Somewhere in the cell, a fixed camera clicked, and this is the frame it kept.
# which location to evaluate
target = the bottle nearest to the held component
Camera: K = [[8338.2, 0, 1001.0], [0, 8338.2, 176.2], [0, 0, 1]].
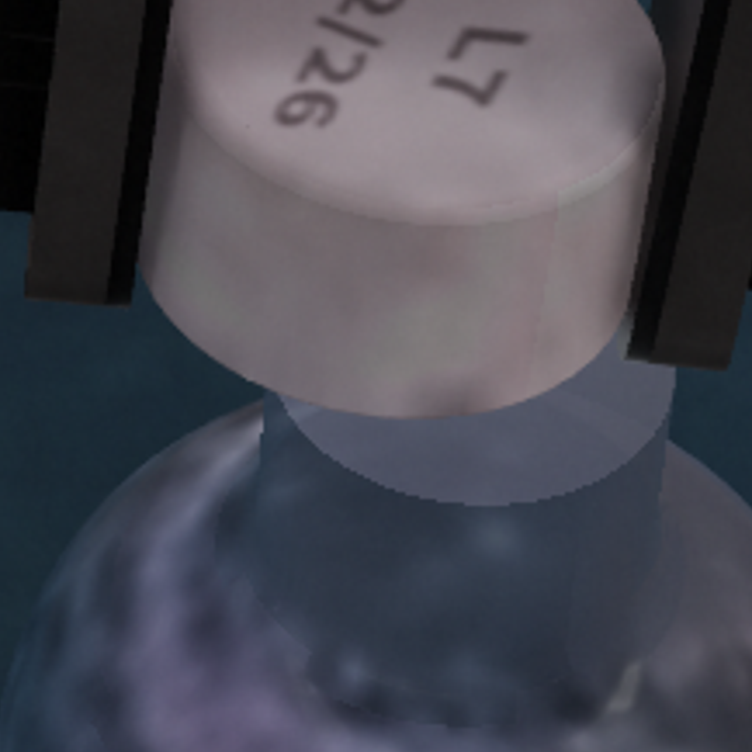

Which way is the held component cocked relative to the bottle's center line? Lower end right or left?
left

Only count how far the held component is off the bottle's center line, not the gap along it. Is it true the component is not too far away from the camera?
No

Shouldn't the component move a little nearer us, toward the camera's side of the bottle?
Yes

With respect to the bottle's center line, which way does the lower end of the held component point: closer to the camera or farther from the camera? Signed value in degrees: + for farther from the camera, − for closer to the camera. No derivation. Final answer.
-3

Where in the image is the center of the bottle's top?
(472, 358)

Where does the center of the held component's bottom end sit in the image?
(383, 249)

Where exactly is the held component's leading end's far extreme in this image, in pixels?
(398, 87)

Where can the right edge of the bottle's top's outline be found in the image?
(676, 377)

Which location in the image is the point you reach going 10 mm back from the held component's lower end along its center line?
(402, 131)

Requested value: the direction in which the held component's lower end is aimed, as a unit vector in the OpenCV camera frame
[-0.17, 0.75, 0.64]

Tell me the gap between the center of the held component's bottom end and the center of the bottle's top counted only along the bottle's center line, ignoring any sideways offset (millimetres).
5

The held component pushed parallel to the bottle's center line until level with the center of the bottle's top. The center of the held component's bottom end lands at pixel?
(378, 304)
